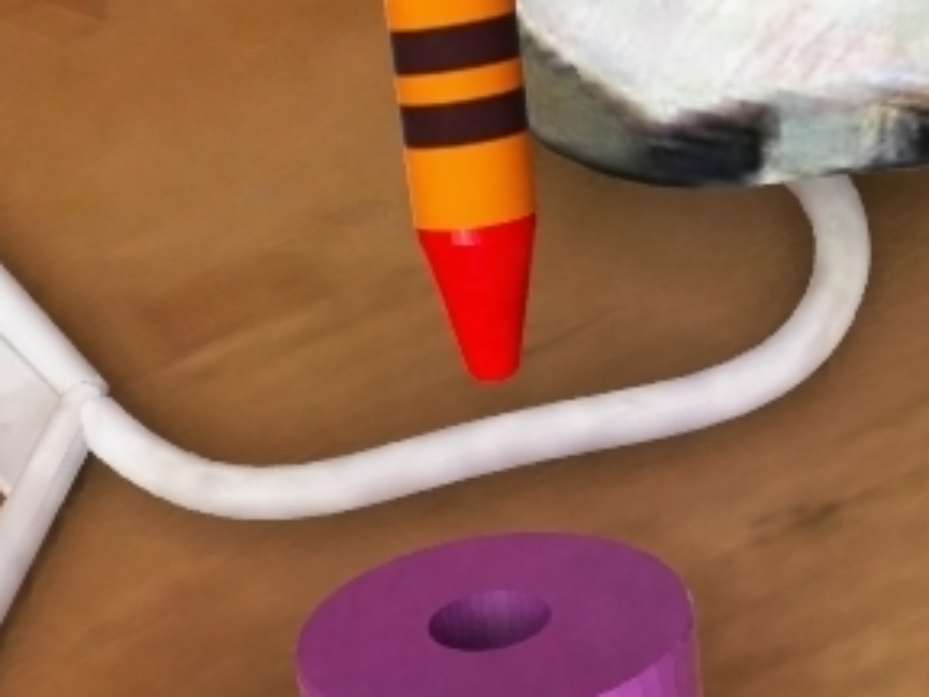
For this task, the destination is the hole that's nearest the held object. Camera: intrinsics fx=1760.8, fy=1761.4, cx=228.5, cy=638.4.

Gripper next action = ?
Swing the held object's back end 5° nearer to the camera, pivoting on its leading end. Move the held object 2.8 mm to the left and 1.4 mm nearer to the camera. Then guide it straight in.
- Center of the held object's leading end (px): [495, 378]
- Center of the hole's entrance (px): [488, 620]
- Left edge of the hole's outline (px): [427, 628]
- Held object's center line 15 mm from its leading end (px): [468, 158]
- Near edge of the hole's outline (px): [492, 649]
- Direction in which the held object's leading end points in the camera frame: [0.17, 0.91, 0.38]
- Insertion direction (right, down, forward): [0.20, 0.87, 0.46]

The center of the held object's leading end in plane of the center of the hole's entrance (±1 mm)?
No
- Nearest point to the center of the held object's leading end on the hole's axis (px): [454, 392]
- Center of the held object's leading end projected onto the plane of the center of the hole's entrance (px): [526, 605]
